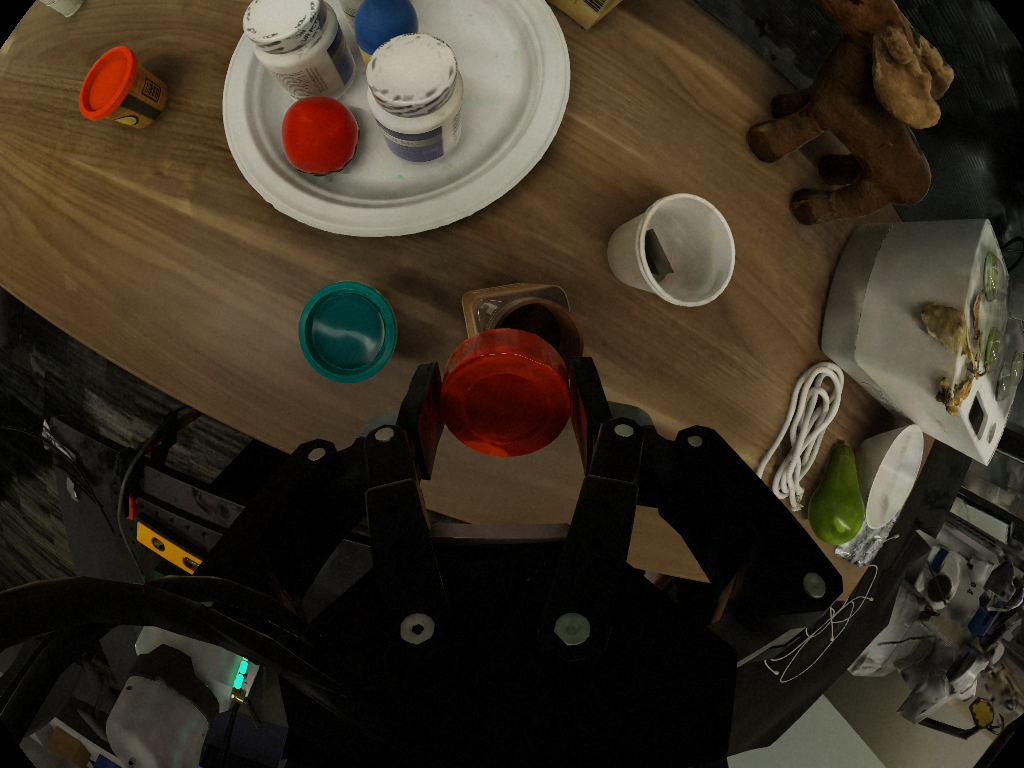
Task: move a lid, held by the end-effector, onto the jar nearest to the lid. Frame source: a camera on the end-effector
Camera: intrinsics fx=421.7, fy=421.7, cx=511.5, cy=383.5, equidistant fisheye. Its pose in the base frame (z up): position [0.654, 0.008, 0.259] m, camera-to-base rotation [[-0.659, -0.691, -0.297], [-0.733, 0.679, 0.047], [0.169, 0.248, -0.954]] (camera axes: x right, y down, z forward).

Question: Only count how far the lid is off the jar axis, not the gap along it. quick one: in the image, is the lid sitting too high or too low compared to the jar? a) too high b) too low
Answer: b
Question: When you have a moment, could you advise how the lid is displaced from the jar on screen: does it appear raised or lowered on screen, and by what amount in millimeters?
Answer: Lowered, 10.7 mm
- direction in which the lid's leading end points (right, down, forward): [0.01, -0.54, 0.84]
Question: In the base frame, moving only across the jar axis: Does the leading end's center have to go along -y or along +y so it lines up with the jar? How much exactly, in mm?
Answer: -y, 18.2 mm
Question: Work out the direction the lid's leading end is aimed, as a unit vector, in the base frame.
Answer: [0.12, -0.34, -0.93]
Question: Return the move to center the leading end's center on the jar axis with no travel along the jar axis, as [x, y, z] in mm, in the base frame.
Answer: [-1.9, -18.2, 0.0]
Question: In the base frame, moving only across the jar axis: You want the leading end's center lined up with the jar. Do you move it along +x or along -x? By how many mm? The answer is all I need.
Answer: -x, 1.9 mm
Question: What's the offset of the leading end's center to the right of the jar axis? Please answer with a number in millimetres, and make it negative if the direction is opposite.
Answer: -14.8
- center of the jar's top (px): (538, 346)
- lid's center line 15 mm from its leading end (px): (505, 409)
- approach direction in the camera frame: [-0.17, -0.25, 0.95]
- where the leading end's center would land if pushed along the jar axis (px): (500, 375)
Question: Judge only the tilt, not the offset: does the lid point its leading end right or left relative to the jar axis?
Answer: right
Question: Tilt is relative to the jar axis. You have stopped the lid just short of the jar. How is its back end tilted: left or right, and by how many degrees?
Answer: Left, 10°
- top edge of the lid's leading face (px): (505, 327)
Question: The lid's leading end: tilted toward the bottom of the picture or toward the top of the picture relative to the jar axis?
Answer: up
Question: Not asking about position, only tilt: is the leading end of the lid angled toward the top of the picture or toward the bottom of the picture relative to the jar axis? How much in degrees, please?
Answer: up, 18 degrees
